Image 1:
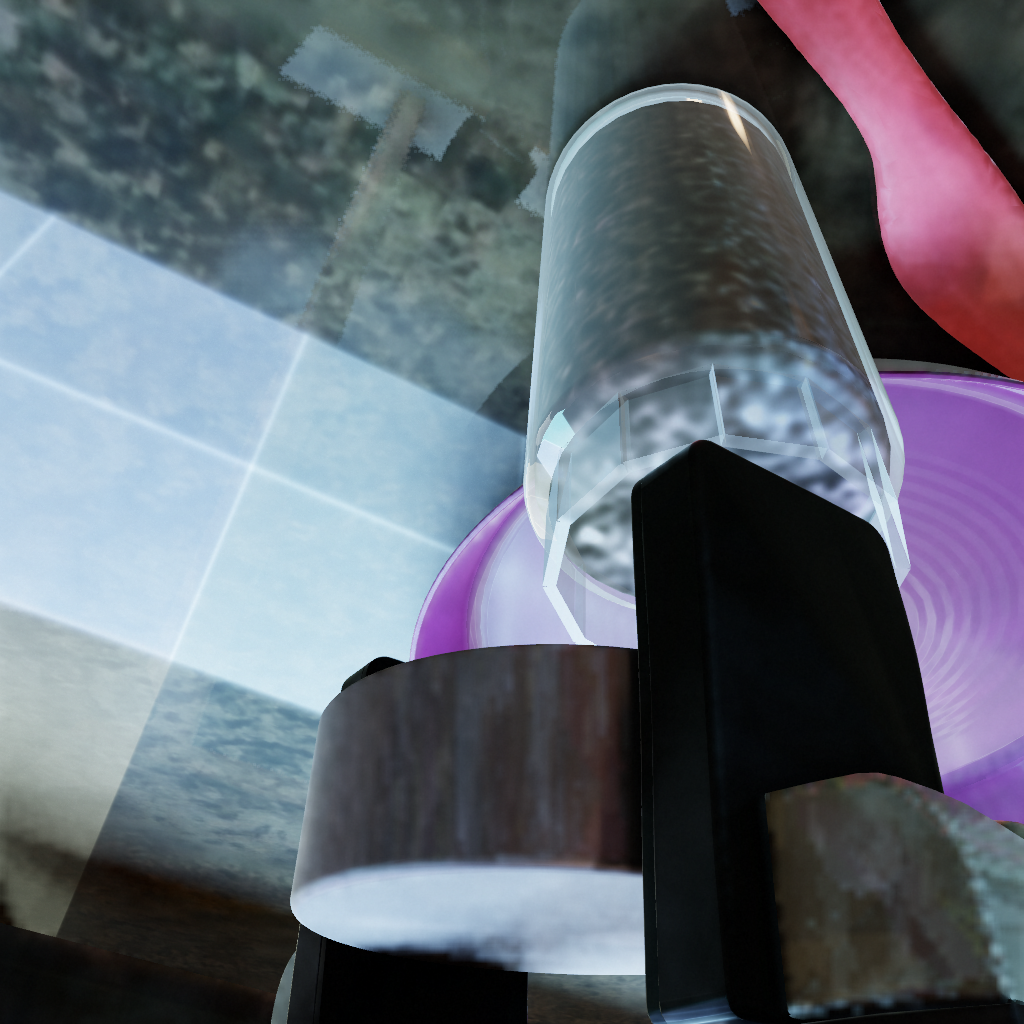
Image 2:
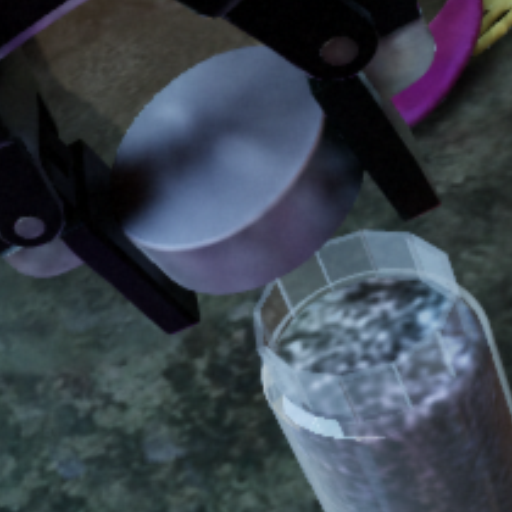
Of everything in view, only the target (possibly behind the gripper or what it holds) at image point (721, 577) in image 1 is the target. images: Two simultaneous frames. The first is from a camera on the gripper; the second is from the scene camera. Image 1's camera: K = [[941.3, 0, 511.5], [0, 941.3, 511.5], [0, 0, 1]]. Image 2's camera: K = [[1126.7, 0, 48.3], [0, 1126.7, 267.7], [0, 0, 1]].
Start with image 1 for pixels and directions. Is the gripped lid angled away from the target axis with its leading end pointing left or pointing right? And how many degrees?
Right, 1°
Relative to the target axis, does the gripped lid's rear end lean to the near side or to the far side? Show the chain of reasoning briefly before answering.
If it were straight, the gripped lid would be seen about 56° from end-on
It's seen about 70° from end-on
Its rear end leans 70 - 56 = 14° to the far side, so its leading end points to the near side
Answer: Far side
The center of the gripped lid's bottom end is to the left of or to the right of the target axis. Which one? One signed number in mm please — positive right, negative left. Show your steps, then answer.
Leading end at (565, 749), target at (721, 577)
Gap along the axis ≈ 21.3 mm
Pushed straight on, it lands at (569, 574)
Its miss has a component of 151.3 px left
Scale that way ≈ 9.75 px/mm
Offset = 151.3 / 9.75 = 15.5 mm
Answer: -15.5
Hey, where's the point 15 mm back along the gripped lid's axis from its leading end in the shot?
(563, 935)
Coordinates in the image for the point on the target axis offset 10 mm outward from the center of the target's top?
(732, 653)
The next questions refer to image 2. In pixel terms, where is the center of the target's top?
(350, 301)
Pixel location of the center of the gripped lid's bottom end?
(252, 191)
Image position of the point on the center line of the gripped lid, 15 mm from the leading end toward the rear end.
(210, 142)
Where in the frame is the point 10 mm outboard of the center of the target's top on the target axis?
(334, 262)
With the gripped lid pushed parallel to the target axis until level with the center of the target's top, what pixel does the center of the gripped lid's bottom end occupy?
(289, 273)
